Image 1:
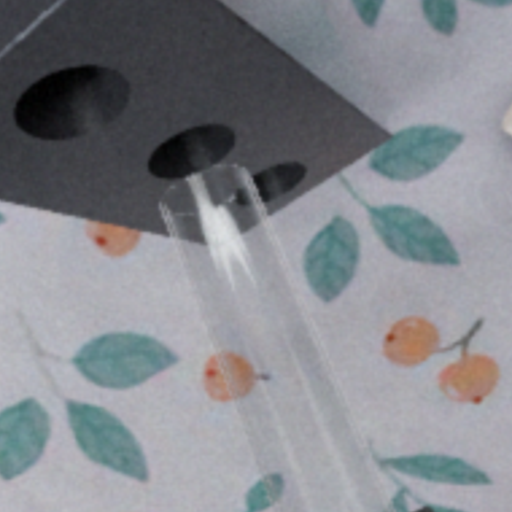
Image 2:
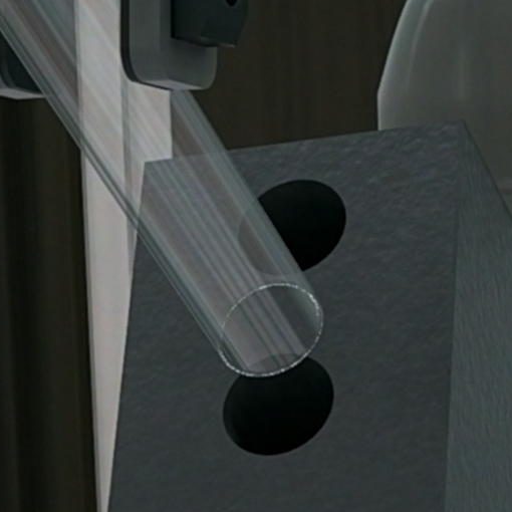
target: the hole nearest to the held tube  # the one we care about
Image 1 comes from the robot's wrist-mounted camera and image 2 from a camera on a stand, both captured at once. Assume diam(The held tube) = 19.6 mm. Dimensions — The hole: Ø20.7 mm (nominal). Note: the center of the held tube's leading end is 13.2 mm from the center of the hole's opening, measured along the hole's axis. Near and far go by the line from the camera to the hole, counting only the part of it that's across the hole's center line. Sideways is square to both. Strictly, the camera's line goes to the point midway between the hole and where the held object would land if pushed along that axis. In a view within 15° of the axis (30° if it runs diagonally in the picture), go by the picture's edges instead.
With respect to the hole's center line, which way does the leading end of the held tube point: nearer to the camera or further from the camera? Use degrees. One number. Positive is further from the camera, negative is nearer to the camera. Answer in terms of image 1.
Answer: 0

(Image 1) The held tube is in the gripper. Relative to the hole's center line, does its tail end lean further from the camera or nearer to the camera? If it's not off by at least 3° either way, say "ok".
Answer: ok

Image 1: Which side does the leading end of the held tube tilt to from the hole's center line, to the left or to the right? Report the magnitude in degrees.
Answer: Right, 1°

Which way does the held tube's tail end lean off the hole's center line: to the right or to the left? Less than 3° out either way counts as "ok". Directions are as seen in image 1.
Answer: ok

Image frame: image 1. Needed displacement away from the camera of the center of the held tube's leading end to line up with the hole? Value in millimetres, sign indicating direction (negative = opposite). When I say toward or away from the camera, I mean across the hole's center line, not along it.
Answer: 7.6

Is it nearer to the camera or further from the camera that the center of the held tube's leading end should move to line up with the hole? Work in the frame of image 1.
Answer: Further
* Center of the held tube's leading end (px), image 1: (205, 190)
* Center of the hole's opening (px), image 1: (192, 153)
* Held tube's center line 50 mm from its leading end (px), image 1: (298, 421)
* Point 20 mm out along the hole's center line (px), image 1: (225, 230)
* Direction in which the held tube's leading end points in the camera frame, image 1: [-0.37, -0.87, 0.33]
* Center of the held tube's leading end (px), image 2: (270, 329)
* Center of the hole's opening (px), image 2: (278, 404)
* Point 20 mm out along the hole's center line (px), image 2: (240, 346)
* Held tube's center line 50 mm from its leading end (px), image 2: (166, 168)
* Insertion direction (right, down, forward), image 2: [0.28, 0.53, 0.80]
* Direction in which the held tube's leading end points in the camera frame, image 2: [0.29, 0.54, 0.79]
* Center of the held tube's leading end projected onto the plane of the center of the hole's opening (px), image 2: (294, 367)
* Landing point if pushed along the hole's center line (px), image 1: (182, 138)
